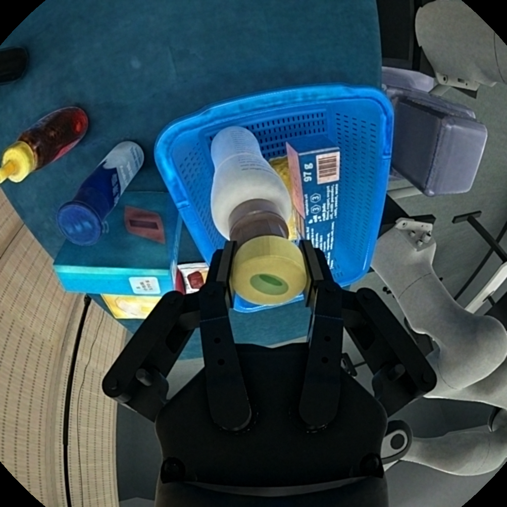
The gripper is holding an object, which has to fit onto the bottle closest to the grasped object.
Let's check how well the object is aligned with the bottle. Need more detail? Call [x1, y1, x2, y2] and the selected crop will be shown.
[210, 190, 320, 300]
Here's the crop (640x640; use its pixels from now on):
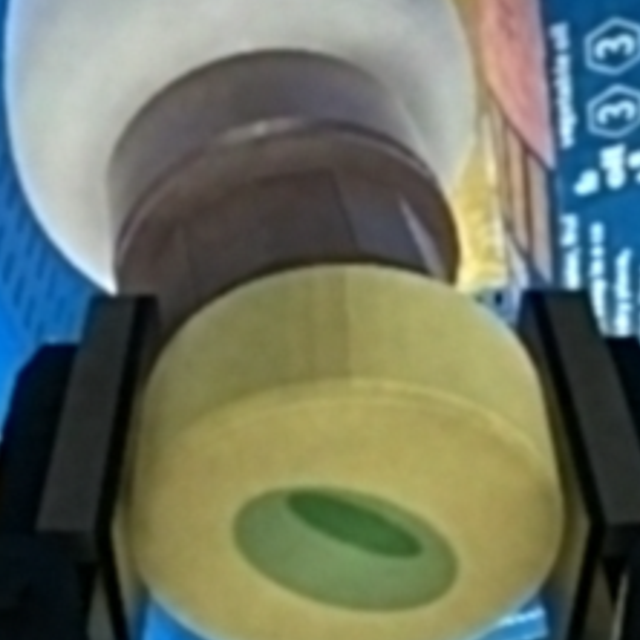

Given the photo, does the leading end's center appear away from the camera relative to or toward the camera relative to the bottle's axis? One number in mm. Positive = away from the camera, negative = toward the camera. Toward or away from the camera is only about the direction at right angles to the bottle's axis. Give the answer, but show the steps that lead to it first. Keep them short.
Leading end at (342,416), bottle at (316,370)
Gap along the axis ≈ 12.6 mm
Pushed straight on, it lands at (318,332)
Its miss has a component of 35.9 px toward the camera
Scale that way ≈ 6.42 px/mm
Offset = 35.9 / 6.42 = 5.6 mm
Answer: -5.6

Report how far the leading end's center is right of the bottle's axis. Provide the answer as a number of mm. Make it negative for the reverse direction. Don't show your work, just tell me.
+1.4

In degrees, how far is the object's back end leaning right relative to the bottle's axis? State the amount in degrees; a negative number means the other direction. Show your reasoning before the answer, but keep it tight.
Leading end at (342,416)
10 mm back along its center line: (345,489)
If it were straight, that would be at (363,491)
The difference has a component of 16.9 px left
At about 10.43 px/mm, that's 16.9 / 10.43 = 1.6 mm
Its back end leans asin(1.6 / 10) = 9° that way, so its leading end points right
Answer: -9

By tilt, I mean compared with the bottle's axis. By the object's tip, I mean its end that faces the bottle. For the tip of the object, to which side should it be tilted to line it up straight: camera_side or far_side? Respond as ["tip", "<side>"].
["tip", "camera_side"]

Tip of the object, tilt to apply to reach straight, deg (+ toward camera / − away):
5°

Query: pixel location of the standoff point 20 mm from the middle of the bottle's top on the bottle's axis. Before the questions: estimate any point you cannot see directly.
(354,509)

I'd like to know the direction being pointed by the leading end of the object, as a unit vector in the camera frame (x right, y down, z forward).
[0.02, -0.67, 0.75]

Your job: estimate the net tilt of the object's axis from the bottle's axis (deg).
11

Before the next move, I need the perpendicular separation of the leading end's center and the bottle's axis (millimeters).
5.8
